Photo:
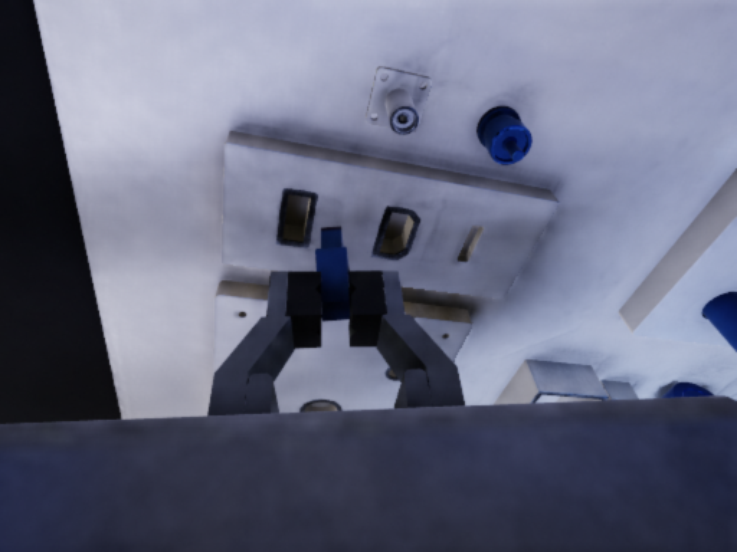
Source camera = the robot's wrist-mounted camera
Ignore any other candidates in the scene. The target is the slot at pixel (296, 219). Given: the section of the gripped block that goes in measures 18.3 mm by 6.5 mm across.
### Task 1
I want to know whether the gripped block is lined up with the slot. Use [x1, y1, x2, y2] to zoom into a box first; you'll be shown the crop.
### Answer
[250, 170, 410, 330]
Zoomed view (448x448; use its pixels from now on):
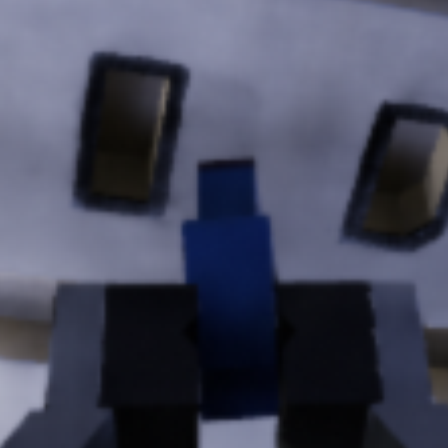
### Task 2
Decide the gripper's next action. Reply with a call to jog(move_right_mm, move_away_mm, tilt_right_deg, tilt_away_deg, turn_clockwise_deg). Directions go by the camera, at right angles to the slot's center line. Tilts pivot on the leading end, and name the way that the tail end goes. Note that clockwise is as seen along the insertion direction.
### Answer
jog(-13.1, -1.0, -1, -9, 16)
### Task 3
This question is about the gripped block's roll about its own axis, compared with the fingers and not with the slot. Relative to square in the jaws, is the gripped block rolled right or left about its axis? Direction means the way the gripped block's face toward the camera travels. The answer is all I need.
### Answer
left
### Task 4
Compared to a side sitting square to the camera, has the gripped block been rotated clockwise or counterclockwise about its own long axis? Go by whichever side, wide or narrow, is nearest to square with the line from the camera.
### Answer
counterclockwise
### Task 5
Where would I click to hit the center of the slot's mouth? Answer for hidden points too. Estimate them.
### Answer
x=128, y=139
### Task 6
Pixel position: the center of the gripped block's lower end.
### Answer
x=234, y=214
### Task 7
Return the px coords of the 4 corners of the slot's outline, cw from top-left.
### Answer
x=106, y=67, x=170, y=78, x=148, y=203, x=89, y=195
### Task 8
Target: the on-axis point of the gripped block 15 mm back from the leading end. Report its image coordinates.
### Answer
x=236, y=311
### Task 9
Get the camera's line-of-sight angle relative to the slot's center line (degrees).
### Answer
34
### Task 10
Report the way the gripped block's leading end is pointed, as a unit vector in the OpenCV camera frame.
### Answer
[-0.06, -0.77, 0.63]
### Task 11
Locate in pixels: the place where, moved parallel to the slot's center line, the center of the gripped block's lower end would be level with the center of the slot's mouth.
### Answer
x=233, y=150
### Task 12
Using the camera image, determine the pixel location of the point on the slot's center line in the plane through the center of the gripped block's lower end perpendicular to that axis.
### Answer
x=122, y=202
